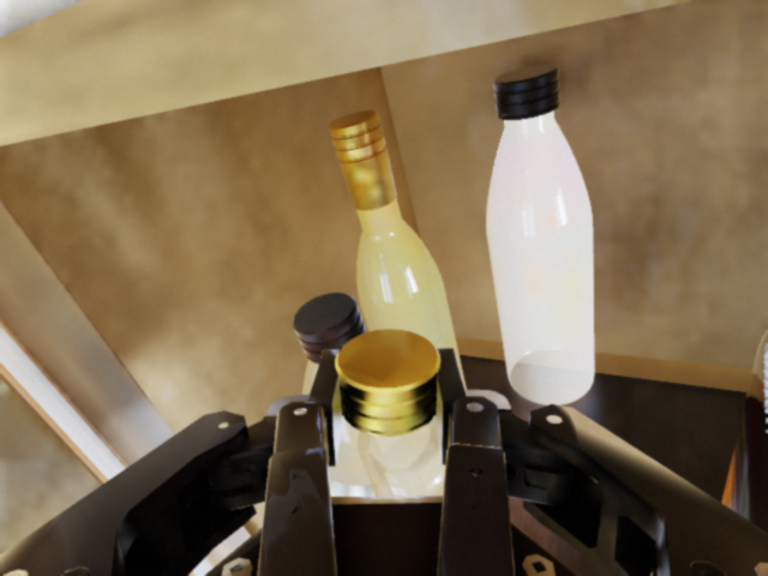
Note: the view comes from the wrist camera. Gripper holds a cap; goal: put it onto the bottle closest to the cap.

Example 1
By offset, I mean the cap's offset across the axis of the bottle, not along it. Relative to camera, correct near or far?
Near

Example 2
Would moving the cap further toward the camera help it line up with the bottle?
Yes

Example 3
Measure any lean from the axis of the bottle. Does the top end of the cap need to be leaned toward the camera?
Yes

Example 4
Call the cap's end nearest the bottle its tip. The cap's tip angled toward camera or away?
toward

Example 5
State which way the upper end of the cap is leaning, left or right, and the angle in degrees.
Right, 13 degrees

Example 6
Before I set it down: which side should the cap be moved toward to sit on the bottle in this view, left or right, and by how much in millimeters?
Right, 0.8 millimeters
